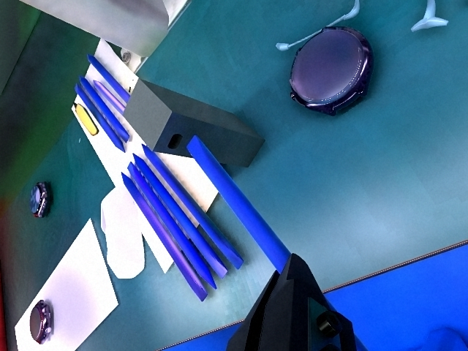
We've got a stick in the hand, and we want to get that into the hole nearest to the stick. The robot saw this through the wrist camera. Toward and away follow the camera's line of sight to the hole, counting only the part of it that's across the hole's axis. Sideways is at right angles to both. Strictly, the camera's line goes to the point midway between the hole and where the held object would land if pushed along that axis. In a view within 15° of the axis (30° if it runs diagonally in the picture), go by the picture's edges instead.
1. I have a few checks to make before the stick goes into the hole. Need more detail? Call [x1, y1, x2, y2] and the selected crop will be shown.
[140, 90, 240, 190]
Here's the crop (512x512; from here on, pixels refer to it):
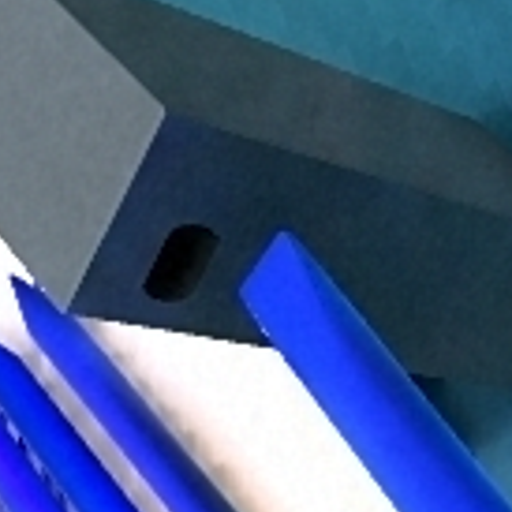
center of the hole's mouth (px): (181, 263)
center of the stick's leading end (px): (262, 260)
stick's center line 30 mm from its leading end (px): (425, 472)
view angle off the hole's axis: 45°
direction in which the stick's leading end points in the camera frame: [-0.55, -0.68, 0.48]
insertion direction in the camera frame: [-0.59, -0.59, 0.55]
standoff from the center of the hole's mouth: 7.3 mm
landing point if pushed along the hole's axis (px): (225, 222)
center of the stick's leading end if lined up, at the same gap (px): (217, 303)
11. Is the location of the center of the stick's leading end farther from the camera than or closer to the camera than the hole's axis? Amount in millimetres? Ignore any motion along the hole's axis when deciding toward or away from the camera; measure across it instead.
closer, 0.1 mm
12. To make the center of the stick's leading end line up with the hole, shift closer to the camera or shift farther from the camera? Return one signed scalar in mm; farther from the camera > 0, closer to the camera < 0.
0.1
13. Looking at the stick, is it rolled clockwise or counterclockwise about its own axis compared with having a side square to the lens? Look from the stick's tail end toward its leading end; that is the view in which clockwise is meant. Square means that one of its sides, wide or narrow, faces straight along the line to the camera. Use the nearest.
counterclockwise
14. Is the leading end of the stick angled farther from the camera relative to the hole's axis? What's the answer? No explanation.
no
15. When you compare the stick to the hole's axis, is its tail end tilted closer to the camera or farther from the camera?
farther
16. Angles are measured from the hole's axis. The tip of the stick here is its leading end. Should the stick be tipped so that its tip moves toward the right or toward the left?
Its tip should move toward the left.
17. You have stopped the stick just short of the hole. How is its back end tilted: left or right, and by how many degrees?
Left, 5°
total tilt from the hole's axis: 7°
